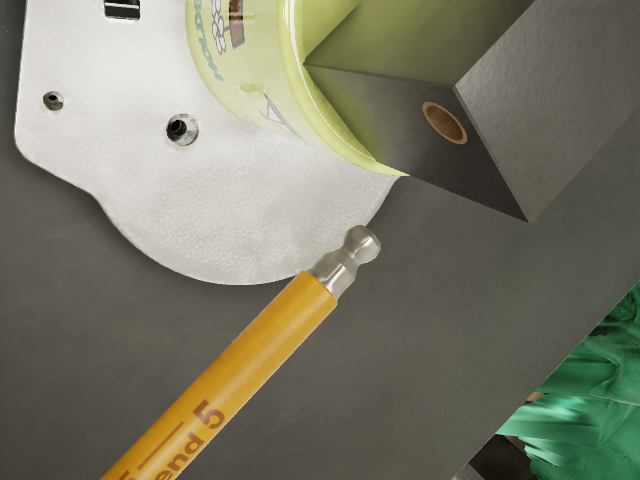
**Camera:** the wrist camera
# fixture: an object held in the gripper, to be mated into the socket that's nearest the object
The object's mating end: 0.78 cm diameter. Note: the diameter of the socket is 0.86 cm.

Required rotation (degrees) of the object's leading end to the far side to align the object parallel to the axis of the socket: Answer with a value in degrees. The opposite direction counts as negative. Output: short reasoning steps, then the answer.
Leading end at (369, 234)
30 mm back along its center line: (236, 376)
If it were straight, that would be at (238, 374)
The difference has a component of 3.7 px to the near side
At about 1.34 px/mm, that's 3.7 / 1.34 = 2.8 mm
Its rear end leans asin(2.8 / 30) = 5° that way, so its leading end points to the far side
=> -5

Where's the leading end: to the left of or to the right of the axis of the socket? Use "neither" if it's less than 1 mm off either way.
Right

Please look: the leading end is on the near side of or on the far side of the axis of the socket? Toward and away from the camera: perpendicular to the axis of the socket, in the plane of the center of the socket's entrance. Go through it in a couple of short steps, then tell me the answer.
Leading end at (369, 234), socket at (444, 123)
Gap along the axis ≈ 25.5 mm
Pushed straight in, it lands at (475, 121)
Its miss has a component of 22.6 px to the near side
Scale that way ≈ 2.42 px/mm
Offset = 22.6 / 2.42 = 9.3 mm
=> Near side
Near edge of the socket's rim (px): (450, 115)
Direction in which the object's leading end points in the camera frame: [0.68, -0.71, 0.17]
